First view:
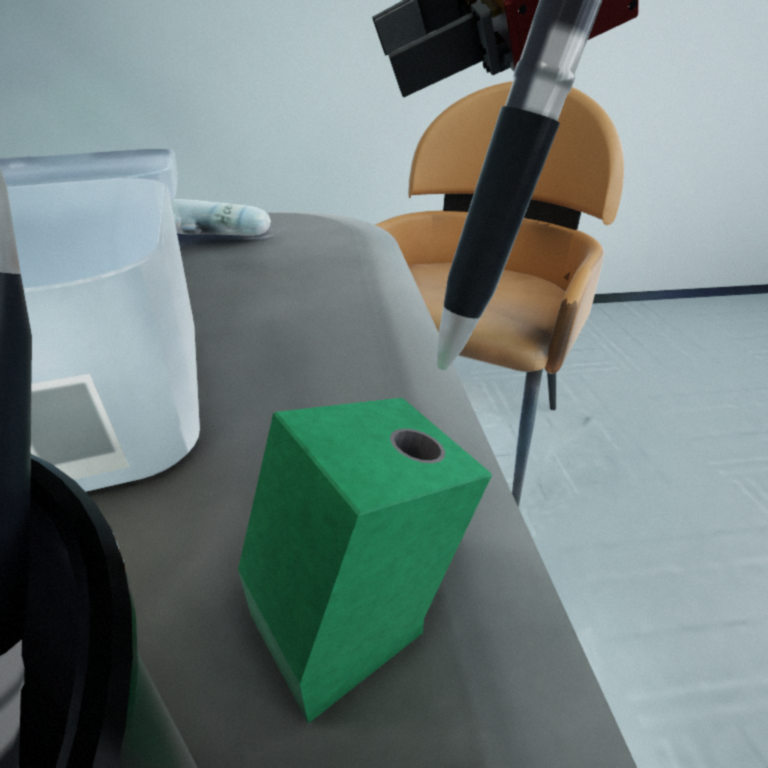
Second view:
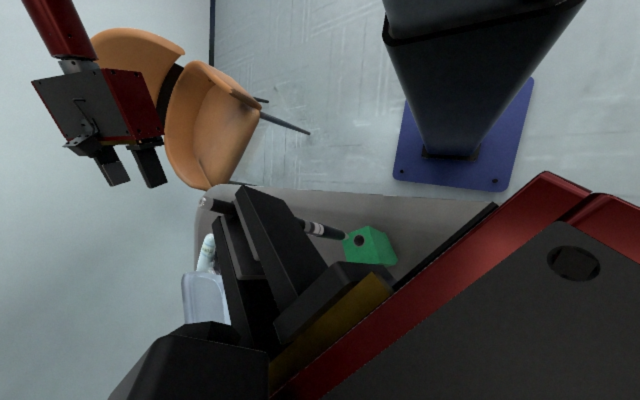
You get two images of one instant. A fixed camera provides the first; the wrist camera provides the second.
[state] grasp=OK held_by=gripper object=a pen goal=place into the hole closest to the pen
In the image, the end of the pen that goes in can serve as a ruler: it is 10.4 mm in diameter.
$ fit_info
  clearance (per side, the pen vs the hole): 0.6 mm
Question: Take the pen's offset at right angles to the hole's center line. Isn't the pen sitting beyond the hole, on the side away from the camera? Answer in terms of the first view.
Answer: Yes
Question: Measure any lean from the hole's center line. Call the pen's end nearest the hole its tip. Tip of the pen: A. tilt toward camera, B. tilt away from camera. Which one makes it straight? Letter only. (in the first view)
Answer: A
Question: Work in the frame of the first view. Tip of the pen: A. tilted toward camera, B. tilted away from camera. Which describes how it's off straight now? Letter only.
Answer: B
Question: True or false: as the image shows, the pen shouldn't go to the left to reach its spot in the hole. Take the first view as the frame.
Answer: True
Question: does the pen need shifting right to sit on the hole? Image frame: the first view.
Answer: yes
